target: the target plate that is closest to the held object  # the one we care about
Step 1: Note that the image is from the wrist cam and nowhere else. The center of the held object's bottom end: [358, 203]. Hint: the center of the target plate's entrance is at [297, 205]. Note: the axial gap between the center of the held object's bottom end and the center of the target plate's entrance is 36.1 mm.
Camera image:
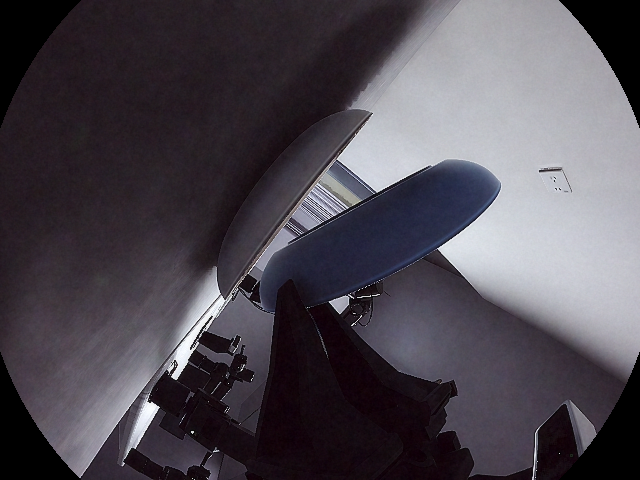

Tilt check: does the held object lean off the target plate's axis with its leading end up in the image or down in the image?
up

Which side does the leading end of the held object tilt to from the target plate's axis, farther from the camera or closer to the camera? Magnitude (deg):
farther, 9°

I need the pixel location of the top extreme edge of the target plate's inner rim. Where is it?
[365, 121]

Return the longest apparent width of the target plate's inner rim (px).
231 px

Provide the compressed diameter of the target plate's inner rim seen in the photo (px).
7 px

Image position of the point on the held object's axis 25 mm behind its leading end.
[374, 232]

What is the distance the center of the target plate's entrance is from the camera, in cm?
20.5 cm

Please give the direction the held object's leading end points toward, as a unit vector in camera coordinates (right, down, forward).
[-0.48, -0.87, -0.05]

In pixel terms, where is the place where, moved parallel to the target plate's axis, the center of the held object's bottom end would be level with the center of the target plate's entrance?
[321, 173]

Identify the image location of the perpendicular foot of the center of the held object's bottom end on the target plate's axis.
[329, 230]
